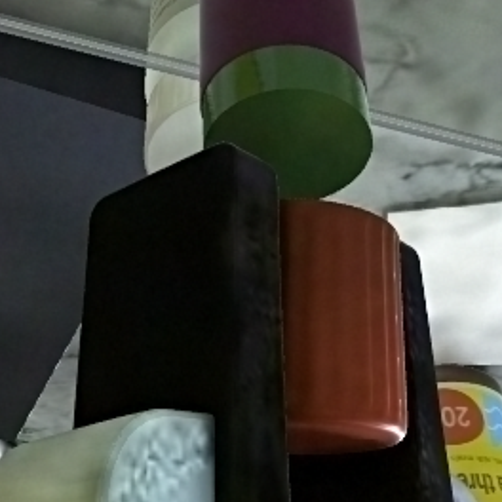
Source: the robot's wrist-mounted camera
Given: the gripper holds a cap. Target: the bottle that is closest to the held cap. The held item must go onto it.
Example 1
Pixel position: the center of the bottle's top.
(287, 151)
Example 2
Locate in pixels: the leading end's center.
(291, 240)
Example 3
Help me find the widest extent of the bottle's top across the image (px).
171 px
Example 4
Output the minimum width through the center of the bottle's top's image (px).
116 px
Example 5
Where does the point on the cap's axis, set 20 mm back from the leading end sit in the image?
(289, 421)
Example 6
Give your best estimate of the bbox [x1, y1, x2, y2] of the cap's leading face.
[185, 195, 398, 275]
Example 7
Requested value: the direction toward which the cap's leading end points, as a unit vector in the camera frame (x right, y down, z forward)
[0.04, -0.90, 0.43]
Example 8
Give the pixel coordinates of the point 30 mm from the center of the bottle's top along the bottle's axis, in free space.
(304, 375)
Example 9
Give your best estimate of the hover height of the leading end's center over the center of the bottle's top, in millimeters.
12.3 mm
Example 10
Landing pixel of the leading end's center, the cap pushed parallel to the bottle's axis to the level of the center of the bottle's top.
(285, 160)
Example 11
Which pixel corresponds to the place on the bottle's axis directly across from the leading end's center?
(293, 231)
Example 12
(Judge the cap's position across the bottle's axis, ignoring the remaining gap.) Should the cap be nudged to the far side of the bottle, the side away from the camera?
No
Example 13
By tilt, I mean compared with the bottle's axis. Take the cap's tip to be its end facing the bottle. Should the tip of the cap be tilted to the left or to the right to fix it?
The tip should be tilted to the left.
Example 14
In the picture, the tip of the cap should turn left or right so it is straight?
left
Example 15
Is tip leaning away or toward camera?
toward
